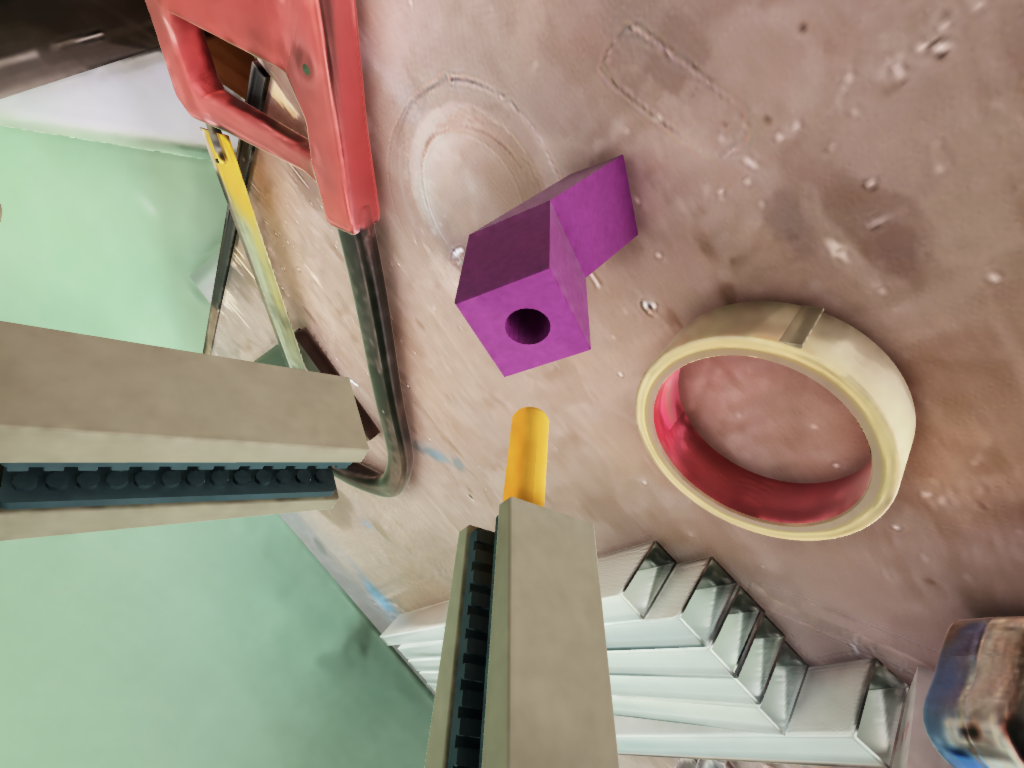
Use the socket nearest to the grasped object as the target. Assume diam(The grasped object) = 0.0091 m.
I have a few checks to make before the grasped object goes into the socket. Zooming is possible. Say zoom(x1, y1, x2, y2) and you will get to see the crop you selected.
zoom(420, 240, 720, 540)
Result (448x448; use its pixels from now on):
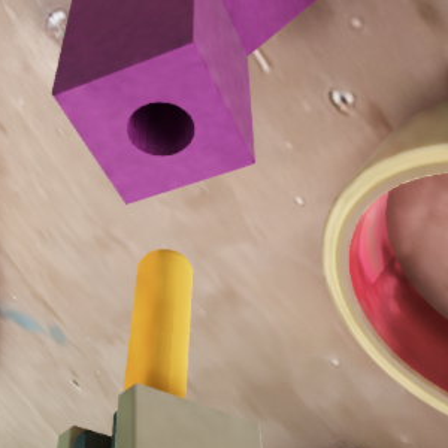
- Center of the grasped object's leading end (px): (166, 257)
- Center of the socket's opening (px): (160, 129)
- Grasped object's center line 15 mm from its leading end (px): (159, 334)
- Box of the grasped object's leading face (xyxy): [142, 242, 189, 271]
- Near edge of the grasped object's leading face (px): (166, 242)
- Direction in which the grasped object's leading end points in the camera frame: [0.09, -0.76, 0.65]
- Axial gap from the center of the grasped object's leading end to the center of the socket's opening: 29.7 mm
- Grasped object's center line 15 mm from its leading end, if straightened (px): (163, 329)
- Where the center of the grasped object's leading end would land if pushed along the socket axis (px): (170, 142)
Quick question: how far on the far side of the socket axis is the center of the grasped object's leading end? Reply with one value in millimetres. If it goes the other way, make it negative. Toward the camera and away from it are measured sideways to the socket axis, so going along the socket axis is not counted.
3.0
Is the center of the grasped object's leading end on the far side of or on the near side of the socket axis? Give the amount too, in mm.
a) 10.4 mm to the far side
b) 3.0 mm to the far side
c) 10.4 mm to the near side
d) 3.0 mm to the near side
b
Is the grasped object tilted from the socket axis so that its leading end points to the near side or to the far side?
Near side
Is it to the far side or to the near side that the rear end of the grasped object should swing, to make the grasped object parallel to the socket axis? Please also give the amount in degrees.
5.1° to the near side
